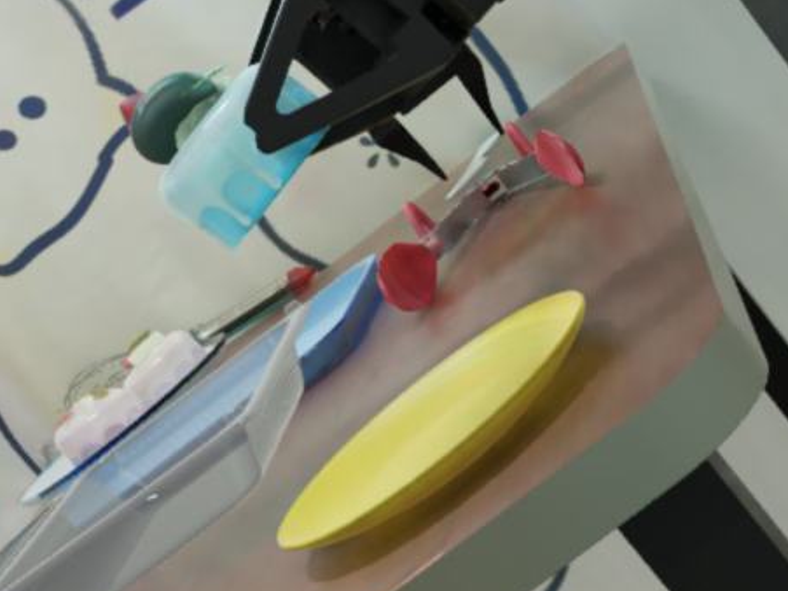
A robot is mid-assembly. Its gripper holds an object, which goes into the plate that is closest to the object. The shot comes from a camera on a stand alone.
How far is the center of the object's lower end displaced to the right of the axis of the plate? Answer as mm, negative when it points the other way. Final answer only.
14.0
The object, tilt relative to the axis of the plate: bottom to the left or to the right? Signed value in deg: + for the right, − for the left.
13
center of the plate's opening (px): (430, 414)
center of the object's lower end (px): (284, 183)
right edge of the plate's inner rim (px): (574, 294)
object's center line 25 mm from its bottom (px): (230, 142)
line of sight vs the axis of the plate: 79°
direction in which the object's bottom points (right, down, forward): [0.77, 0.60, 0.24]
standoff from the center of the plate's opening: 102.4 mm
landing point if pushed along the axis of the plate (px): (453, 385)
